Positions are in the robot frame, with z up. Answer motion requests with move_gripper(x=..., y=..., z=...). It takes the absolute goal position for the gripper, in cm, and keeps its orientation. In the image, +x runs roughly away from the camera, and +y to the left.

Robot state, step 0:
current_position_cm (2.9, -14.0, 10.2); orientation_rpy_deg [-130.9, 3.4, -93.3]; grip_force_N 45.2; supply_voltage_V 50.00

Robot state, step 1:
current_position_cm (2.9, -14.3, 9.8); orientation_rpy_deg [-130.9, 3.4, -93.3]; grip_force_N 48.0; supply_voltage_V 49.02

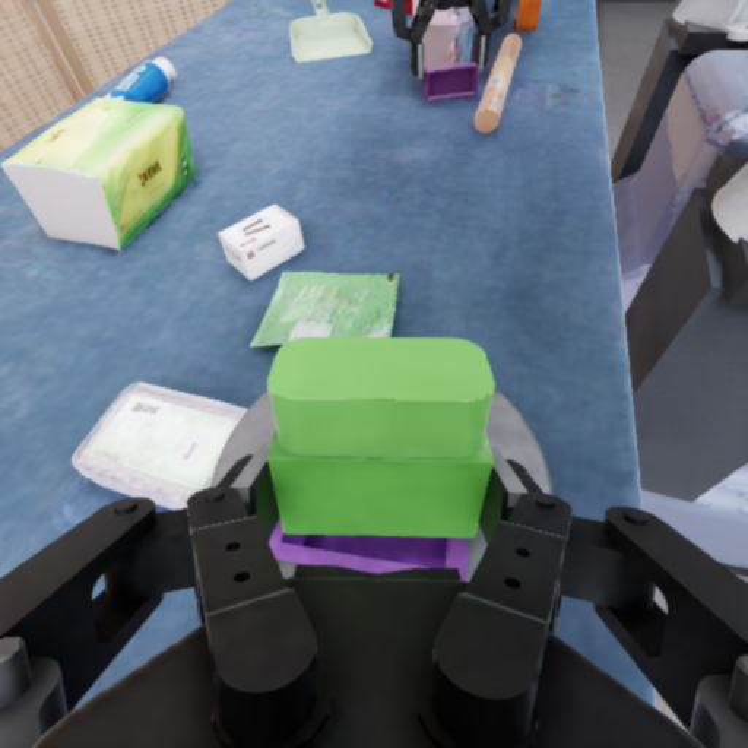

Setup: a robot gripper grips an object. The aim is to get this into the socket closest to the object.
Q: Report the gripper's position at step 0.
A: (2.9, -14.0, 10.2)
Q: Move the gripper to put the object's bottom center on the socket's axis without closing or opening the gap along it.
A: move_gripper(x=3.3, y=-14.0, z=9.8)
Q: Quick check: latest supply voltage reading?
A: 49.02 V
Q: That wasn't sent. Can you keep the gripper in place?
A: move_gripper(x=2.9, y=-14.3, z=9.8)
